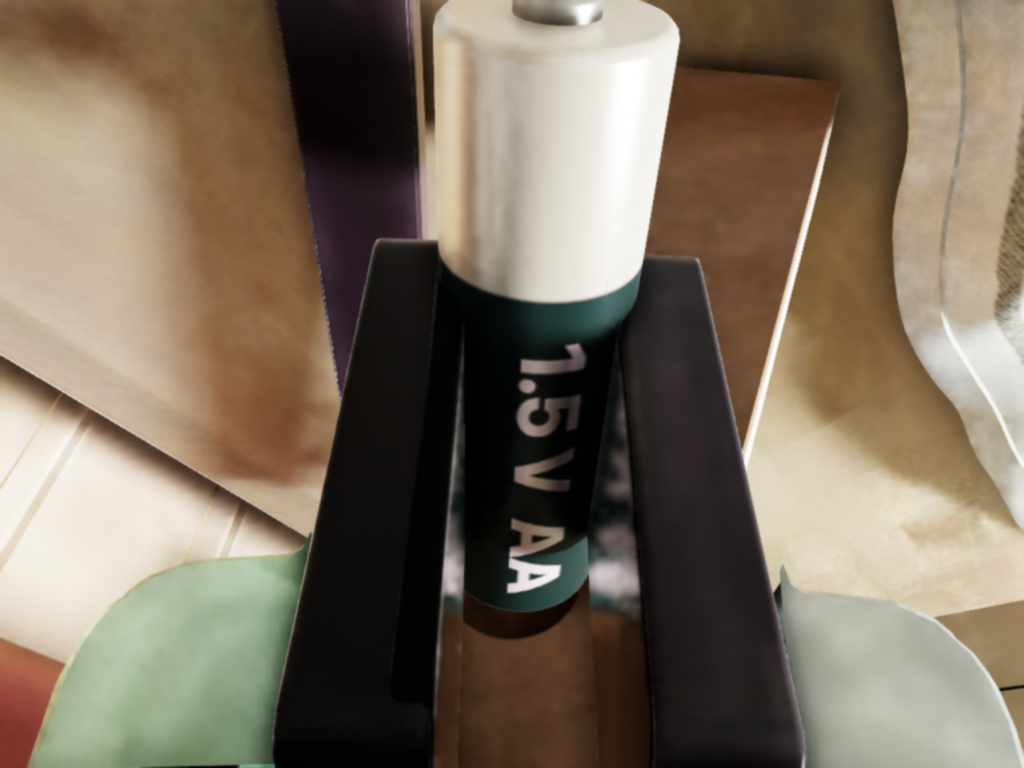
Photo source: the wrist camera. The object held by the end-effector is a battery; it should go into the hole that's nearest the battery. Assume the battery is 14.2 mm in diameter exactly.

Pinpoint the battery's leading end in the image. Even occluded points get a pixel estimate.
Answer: [518, 555]
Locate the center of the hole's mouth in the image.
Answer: [513, 572]
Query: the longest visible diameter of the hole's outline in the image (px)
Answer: 138 px
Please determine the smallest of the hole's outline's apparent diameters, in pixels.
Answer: 123 px
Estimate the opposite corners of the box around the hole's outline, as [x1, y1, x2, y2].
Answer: [445, 514, 582, 639]
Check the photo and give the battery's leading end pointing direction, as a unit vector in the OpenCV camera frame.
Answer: [-0.04, 0.77, 0.63]
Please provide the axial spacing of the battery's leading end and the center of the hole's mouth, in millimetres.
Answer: 12.4 mm
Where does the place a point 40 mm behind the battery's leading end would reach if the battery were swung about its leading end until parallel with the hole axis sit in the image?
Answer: [458, 213]
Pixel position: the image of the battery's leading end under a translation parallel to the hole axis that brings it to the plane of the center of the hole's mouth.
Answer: [528, 614]
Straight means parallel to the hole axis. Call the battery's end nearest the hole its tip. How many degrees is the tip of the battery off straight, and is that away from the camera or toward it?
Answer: 7°, toward the camera
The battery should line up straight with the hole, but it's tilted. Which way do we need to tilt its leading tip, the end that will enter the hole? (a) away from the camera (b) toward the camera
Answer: a
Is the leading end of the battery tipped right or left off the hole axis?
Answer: left
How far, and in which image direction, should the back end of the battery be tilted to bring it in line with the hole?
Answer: 9° to the left
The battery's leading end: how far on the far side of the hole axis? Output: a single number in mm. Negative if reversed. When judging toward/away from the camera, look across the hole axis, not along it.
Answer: -5.2
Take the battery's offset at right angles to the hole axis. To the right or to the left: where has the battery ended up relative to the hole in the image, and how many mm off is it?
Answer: To the right, 0.9 mm
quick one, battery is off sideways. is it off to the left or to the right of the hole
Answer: to the right
